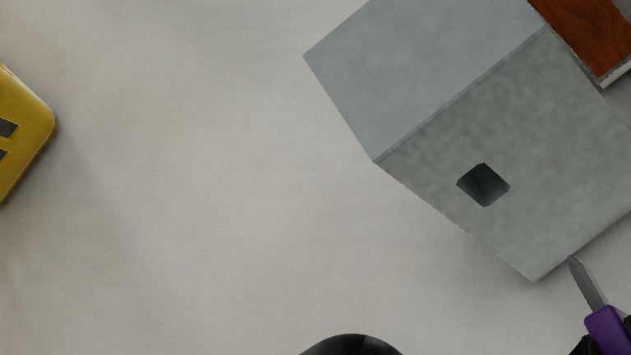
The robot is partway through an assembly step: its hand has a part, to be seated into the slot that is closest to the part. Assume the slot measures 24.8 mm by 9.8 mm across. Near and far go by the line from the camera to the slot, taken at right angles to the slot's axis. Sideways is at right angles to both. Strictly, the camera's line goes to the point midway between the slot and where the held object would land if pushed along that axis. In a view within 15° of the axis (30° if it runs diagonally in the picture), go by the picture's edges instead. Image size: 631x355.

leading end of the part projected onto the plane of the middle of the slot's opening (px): (506, 166)

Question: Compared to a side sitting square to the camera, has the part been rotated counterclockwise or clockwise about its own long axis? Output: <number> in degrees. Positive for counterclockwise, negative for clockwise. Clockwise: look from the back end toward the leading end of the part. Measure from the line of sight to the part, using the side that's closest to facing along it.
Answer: 8
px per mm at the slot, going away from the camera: 1.6
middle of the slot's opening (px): (483, 185)

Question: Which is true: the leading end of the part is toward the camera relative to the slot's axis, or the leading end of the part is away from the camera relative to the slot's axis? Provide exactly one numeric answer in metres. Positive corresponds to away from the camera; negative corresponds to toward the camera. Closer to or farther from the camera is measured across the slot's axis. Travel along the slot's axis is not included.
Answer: -0.001
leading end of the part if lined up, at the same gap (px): (548, 276)
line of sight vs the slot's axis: 64 deg
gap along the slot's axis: 0.033 m
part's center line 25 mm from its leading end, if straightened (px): (626, 331)
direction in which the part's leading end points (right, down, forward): [-0.41, -0.82, 0.39]
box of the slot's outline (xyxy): [453, 160, 512, 208]
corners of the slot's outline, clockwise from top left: (453, 183), (482, 160), (512, 187), (485, 208)

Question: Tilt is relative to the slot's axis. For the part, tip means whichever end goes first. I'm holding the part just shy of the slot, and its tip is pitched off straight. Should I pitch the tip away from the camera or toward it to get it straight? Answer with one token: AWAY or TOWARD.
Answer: AWAY
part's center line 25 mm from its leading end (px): (619, 339)
